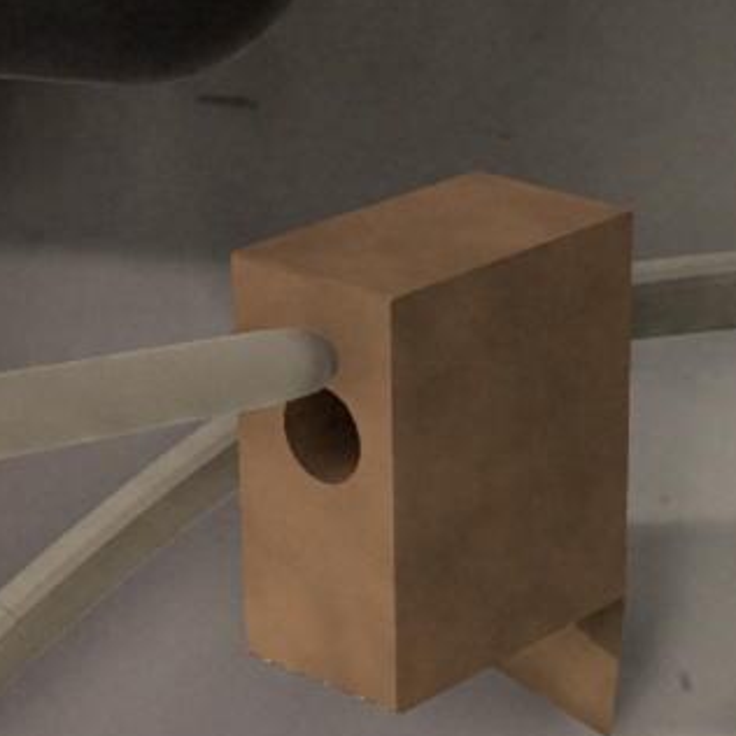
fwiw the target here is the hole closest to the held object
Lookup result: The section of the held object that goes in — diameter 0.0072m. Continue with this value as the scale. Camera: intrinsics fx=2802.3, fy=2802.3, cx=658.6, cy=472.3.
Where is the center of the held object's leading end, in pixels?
[325, 357]
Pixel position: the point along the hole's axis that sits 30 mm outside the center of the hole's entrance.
[94, 527]
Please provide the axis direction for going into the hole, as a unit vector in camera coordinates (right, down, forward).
[0.60, -0.30, 0.74]
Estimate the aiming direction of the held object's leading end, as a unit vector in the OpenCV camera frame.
[0.55, -0.15, 0.82]
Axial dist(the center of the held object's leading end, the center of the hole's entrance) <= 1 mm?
Yes
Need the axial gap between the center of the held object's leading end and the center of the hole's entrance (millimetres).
0.7 mm
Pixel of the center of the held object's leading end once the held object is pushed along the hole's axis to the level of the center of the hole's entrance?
[330, 355]
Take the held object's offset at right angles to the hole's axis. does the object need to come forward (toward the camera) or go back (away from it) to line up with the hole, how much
back, 5.5 mm
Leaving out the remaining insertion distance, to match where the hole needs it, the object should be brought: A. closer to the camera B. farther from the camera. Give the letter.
B
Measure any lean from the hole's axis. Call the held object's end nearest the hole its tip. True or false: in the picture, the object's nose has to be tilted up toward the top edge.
True
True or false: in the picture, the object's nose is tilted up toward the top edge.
False
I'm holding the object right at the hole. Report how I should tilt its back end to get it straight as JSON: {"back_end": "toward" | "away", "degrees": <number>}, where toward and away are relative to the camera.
{"back_end": "away", "degrees": 8}
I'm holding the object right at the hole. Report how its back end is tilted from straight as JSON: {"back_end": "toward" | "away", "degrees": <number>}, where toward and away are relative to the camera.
{"back_end": "toward", "degrees": 8}
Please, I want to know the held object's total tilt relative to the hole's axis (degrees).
10 deg
